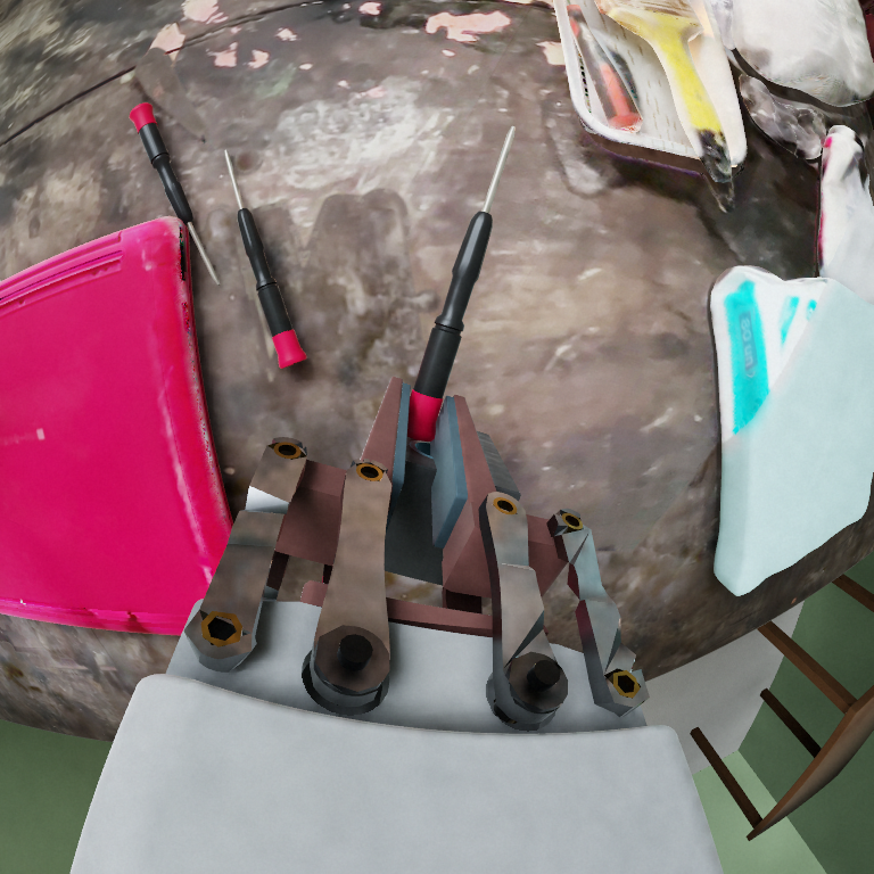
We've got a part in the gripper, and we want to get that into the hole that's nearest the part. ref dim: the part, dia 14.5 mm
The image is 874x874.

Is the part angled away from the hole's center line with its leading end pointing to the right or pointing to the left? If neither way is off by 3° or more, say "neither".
neither

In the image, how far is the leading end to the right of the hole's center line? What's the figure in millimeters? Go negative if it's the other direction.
-10.7

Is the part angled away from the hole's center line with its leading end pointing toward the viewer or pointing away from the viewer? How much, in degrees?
1° away
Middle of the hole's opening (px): [440, 452]
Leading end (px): [415, 434]
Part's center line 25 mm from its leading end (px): [435, 369]
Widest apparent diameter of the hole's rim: 53 px
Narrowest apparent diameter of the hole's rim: 13 px
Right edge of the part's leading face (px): [434, 440]
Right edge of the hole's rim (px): [465, 459]
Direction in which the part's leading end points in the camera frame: [-0.29, 0.93, 0.23]
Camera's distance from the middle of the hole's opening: 15.8 cm
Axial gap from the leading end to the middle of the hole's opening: 3.7 mm
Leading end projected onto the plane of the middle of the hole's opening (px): [412, 444]
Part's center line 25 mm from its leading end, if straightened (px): [434, 369]
